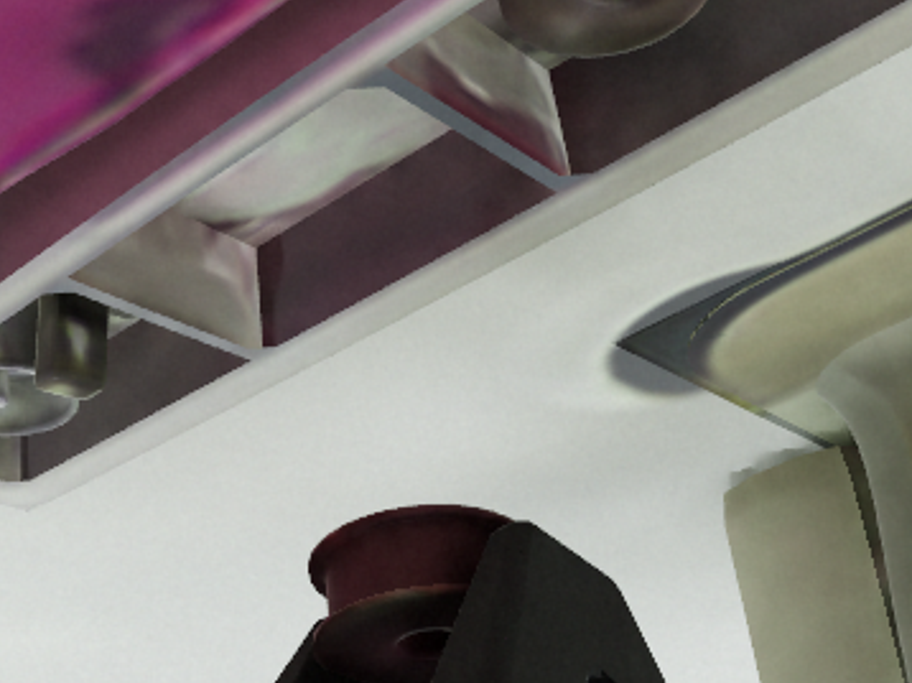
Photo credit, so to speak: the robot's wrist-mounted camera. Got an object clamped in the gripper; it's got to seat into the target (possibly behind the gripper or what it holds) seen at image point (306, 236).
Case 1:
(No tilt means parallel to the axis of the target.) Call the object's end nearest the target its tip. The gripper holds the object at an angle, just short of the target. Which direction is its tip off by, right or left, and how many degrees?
Right, 2 degrees
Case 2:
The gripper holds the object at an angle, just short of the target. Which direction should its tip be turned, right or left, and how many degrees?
Left, 2 degrees
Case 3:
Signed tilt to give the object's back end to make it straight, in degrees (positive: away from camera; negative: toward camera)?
+9°
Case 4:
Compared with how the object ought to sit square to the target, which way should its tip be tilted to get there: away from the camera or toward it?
Toward it
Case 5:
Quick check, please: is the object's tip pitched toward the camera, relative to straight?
No
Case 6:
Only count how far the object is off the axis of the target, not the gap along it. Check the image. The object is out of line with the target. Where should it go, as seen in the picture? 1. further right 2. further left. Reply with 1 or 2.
2
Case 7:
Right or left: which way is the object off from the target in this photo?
It's off to the right.
